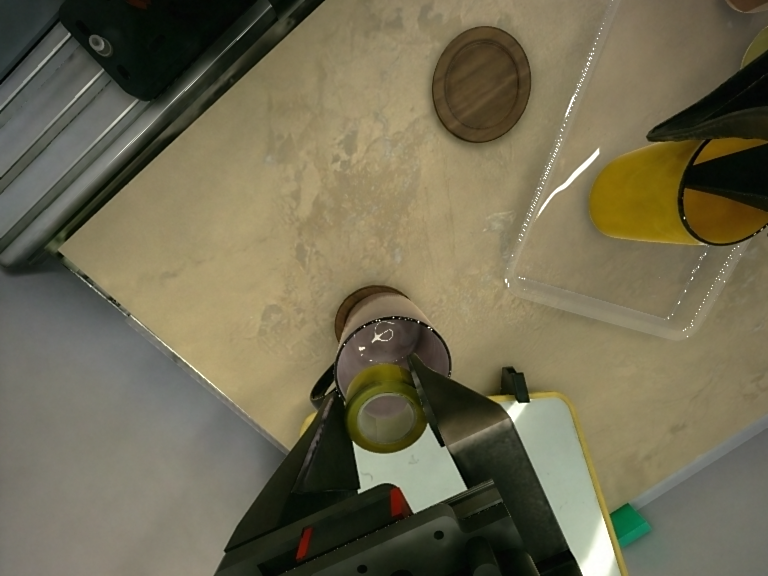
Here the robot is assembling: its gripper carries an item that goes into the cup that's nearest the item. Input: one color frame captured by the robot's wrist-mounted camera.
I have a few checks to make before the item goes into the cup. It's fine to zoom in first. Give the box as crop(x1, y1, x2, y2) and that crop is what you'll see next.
crop(160, 230, 430, 500)
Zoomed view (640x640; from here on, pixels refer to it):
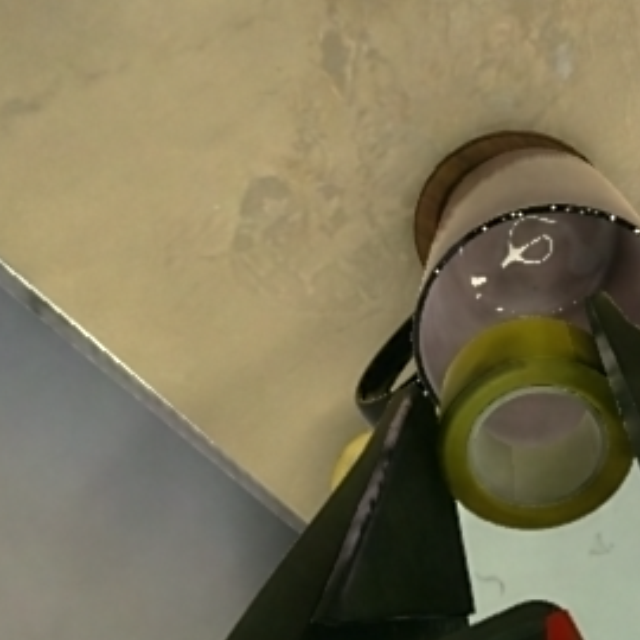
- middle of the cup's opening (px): (554, 335)
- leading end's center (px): (532, 398)
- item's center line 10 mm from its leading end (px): (535, 425)
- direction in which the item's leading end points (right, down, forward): [-0.07, -0.24, 0.97]
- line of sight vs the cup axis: 32°
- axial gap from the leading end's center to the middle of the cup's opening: 37.5 mm
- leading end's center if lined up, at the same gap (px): (570, 413)
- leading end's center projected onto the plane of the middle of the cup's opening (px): (523, 323)

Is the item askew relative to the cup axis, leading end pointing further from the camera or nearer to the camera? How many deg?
0°

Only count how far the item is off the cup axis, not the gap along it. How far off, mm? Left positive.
9.2 mm

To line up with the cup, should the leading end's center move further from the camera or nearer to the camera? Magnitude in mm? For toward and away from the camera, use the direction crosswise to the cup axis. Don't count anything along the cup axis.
6.4 mm further

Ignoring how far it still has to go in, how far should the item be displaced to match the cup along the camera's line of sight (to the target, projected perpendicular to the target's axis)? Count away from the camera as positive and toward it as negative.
+6.4 mm
